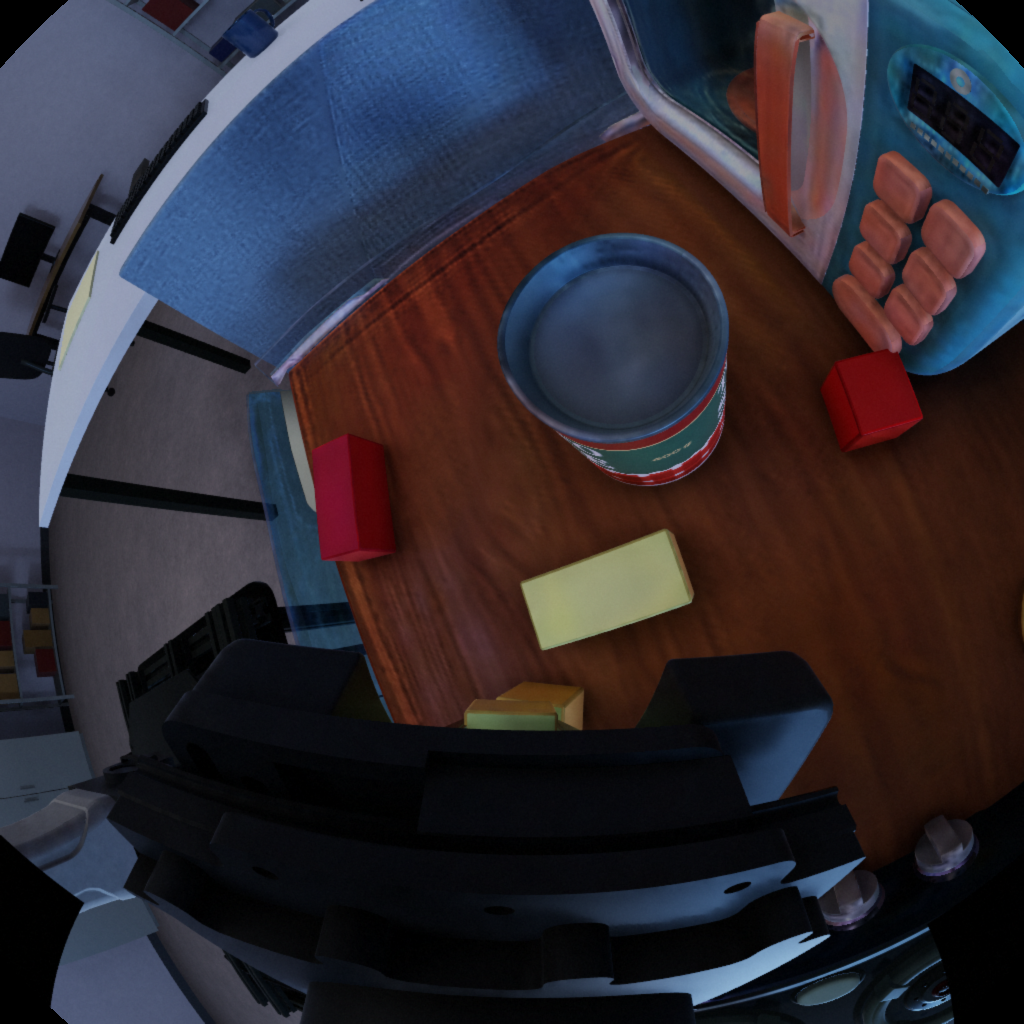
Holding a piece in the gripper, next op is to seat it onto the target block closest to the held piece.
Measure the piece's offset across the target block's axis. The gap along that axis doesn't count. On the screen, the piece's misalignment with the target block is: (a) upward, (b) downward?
(a) upward

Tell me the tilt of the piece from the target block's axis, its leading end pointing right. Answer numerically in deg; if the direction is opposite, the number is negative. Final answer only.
-24

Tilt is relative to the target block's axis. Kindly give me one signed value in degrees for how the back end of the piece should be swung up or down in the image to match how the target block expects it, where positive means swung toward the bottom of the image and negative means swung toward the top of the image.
+9°

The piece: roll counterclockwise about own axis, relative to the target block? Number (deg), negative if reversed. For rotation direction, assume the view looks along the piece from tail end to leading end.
1

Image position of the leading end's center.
[512, 739]

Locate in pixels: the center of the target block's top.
[528, 734]

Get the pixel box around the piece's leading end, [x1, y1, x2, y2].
[472, 698, 552, 777]

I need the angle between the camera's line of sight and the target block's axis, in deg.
30 degrees

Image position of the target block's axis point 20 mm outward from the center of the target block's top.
[507, 752]

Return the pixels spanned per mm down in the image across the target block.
2.2

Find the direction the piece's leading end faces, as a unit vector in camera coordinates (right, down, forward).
[0.00, 0.26, 0.97]

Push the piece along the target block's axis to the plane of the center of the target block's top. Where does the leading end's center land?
[528, 725]
